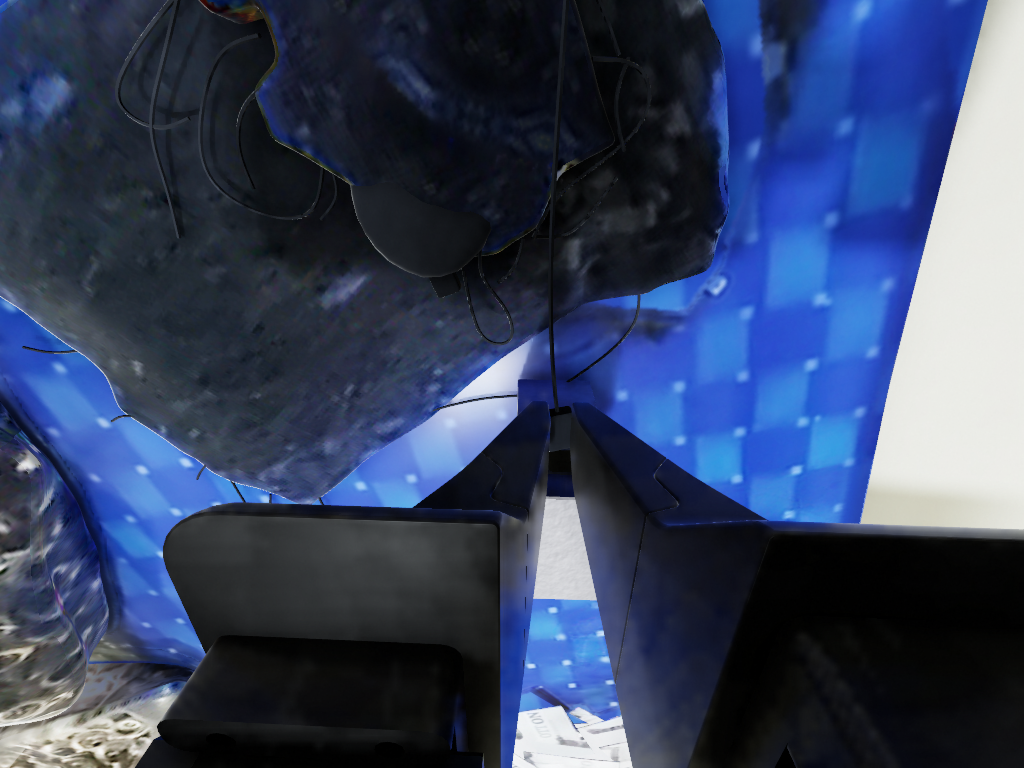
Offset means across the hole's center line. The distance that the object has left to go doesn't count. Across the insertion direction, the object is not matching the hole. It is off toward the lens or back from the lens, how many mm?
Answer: Toward the lens, 2 mm.
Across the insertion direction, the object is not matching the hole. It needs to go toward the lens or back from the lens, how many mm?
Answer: Back from the lens, 2 mm.
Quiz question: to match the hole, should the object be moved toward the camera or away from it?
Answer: Away from it
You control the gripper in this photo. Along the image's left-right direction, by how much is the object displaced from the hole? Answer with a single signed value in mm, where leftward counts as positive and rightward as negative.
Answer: +4 mm
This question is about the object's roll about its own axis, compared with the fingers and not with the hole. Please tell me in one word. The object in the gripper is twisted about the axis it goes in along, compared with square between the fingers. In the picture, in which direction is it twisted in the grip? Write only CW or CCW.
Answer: CCW
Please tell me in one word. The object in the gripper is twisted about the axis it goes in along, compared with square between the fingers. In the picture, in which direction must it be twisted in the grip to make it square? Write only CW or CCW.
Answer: CW
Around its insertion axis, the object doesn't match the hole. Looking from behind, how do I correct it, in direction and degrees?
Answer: Clockwise by 21°
